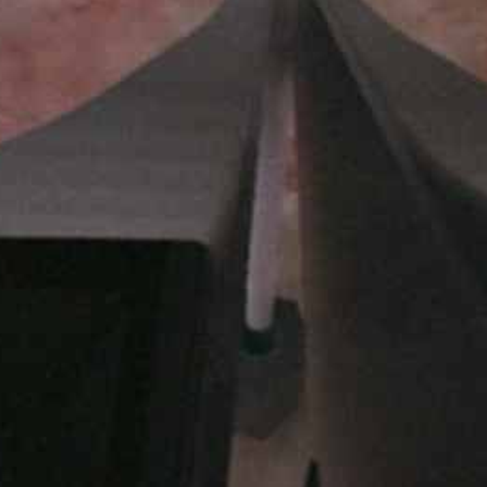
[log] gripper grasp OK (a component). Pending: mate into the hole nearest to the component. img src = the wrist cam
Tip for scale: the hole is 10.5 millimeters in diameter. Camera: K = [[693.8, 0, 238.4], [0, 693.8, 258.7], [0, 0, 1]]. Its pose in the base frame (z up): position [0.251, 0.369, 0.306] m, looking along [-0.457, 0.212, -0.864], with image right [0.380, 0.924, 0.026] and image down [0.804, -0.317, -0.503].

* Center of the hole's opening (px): (258,336)
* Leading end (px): (258,325)
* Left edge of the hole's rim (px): (237,334)
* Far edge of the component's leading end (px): (259,316)
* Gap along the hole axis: 3.1 mm
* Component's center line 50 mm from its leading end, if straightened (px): (272,212)
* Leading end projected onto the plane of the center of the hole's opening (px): (257,330)
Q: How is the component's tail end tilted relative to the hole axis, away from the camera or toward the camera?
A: Away
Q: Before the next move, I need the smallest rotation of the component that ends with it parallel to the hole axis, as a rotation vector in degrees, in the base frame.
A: [3, 9, 0]
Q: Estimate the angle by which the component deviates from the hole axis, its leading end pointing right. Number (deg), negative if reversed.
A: 2
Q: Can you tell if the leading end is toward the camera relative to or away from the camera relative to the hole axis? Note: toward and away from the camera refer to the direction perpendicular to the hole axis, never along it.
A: Away
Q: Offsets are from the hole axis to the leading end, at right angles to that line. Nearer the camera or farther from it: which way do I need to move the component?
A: Nearer the camera.
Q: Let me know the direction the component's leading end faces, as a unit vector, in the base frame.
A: [0.16, -0.06, -0.99]
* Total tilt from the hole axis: 10°
